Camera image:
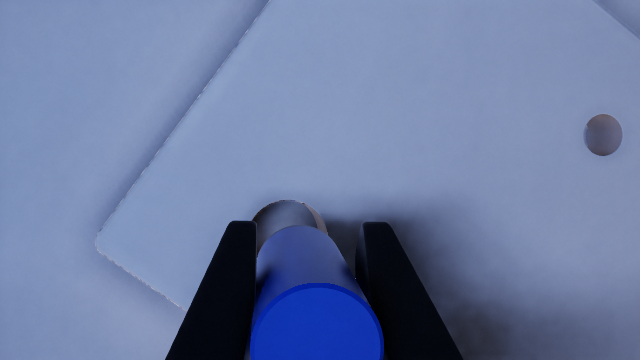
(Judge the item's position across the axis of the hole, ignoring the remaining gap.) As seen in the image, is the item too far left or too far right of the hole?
Too far right
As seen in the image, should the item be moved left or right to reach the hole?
Left
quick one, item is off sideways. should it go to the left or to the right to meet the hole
to the left
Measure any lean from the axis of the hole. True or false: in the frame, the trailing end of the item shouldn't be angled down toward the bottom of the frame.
True
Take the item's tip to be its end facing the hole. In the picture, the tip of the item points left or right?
right
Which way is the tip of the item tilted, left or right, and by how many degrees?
Right, 5 degrees
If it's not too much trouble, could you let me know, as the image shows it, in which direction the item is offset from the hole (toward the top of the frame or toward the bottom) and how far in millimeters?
Toward the bottom of the frame, 3 mm
